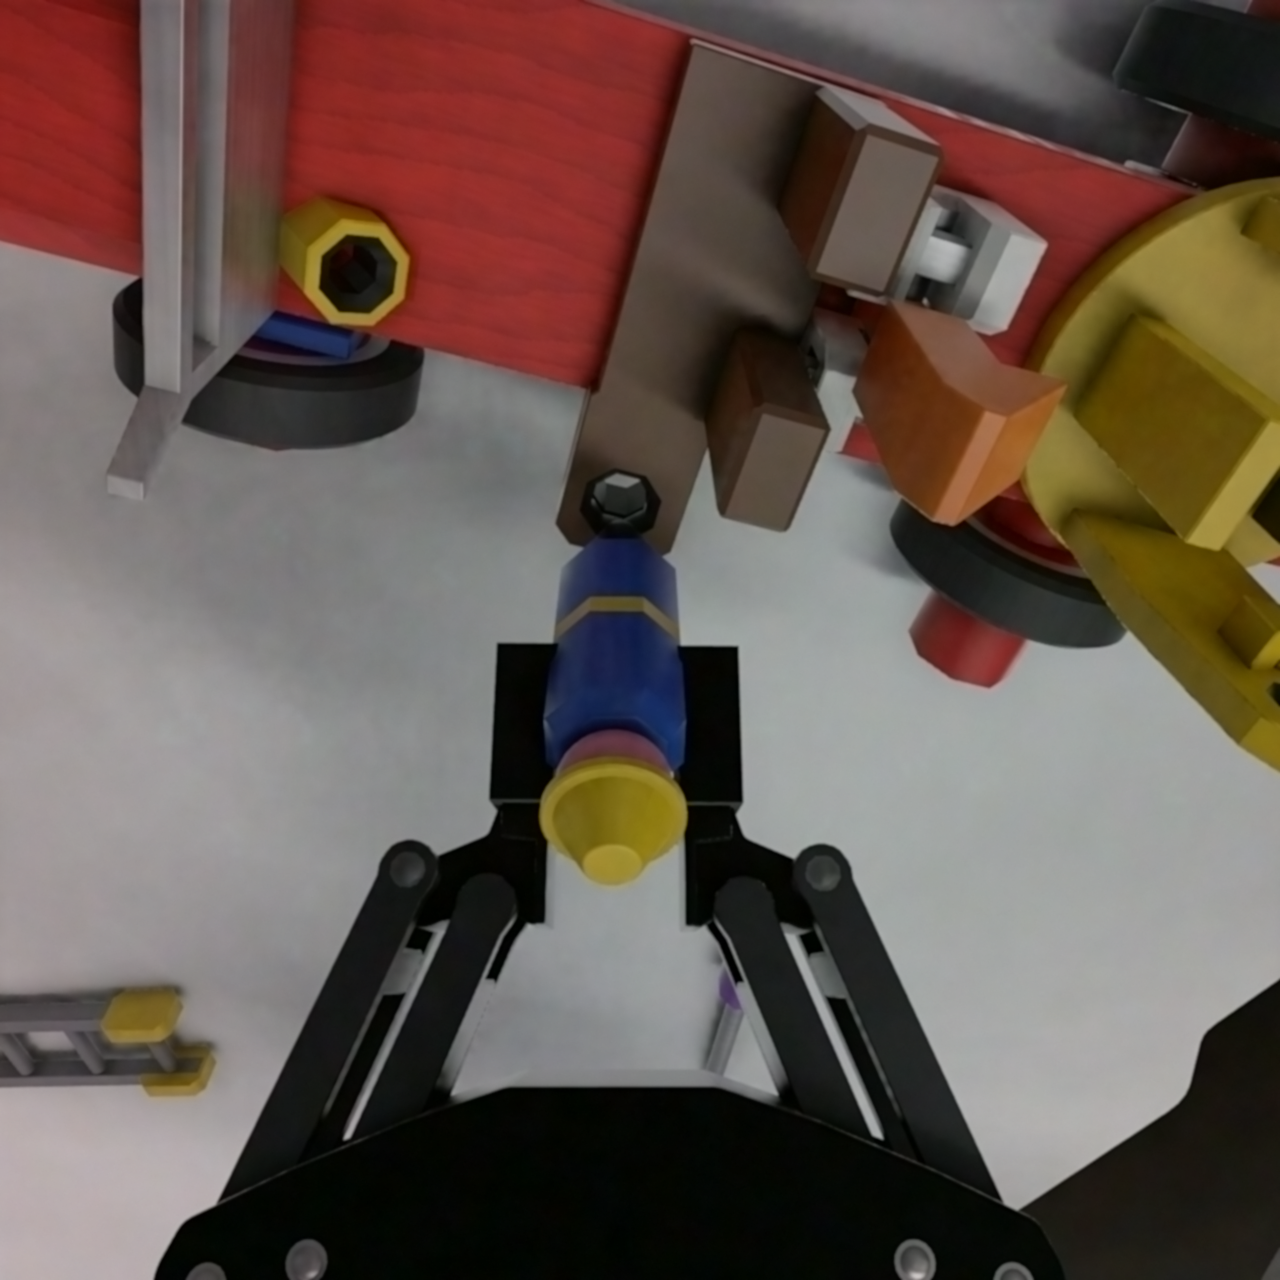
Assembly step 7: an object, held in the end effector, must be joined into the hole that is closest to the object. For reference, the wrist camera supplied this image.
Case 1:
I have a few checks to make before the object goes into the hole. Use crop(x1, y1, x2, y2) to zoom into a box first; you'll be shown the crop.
crop(490, 400, 740, 650)
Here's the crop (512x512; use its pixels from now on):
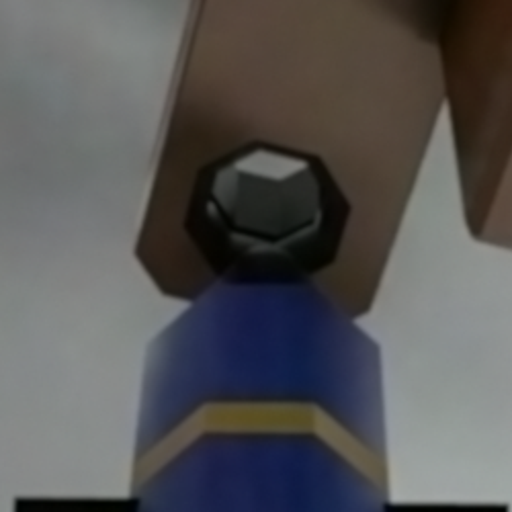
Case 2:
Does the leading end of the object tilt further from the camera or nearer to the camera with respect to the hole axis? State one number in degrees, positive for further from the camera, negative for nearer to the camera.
0
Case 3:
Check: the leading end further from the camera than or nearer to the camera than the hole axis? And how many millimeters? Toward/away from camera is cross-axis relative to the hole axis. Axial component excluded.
3 mm further
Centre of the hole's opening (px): [267, 217]
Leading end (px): [266, 270]
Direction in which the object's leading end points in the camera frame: [0.00, -0.58, 0.82]
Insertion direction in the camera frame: [0.00, -0.58, 0.82]
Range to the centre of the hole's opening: 15.7 cm
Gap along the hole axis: 2 mm
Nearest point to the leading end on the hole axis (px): [266, 232]
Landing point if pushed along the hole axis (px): [266, 254]
